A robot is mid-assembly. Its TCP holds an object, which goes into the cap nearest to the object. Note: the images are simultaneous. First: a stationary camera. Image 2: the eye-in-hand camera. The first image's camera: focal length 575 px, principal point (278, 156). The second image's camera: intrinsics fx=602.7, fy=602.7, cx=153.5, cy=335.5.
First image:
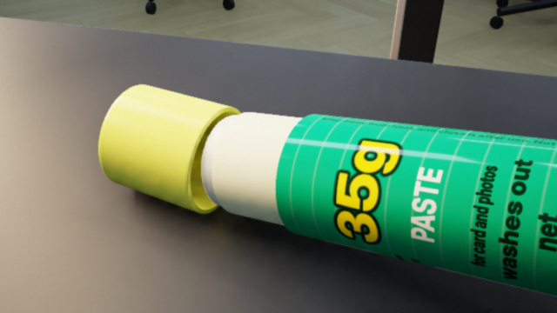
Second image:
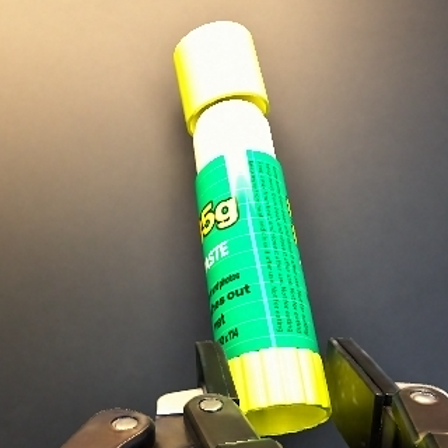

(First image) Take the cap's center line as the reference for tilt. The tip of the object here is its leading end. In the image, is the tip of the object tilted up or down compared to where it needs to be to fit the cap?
down
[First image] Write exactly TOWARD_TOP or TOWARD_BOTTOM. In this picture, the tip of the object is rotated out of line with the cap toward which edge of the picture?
TOWARD_BOTTOM
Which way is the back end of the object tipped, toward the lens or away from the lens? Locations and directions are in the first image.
Toward the lens
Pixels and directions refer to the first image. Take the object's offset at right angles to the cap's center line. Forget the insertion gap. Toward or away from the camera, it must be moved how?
Away from the camera
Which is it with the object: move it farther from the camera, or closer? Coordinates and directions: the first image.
Move it farther from the camera, 1 mm.
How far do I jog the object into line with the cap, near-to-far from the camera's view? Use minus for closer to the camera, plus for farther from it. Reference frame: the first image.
+1 mm
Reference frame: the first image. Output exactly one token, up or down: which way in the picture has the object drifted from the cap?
up
